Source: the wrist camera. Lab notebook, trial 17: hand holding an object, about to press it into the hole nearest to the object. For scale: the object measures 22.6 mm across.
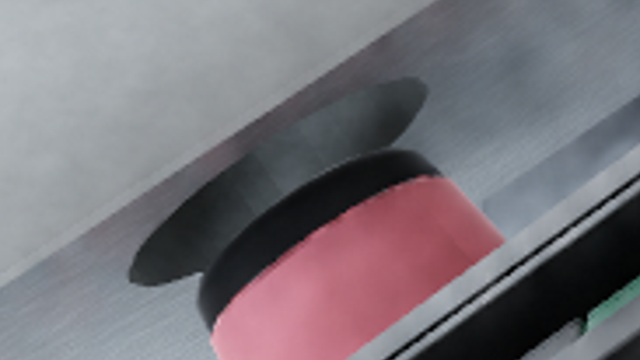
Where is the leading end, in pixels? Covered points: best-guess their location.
(295, 209)
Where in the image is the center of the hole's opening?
(281, 183)
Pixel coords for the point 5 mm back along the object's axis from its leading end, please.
(337, 268)
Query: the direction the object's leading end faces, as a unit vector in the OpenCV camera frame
[-0.59, -0.80, 0.12]
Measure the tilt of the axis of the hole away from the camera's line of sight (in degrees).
77 degrees
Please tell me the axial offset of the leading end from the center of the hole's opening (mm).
2 mm
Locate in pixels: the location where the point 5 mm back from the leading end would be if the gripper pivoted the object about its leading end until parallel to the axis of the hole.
(336, 268)
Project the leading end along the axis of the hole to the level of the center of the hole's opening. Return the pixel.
(274, 179)
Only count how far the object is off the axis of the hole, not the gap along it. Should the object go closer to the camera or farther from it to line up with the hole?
Farther
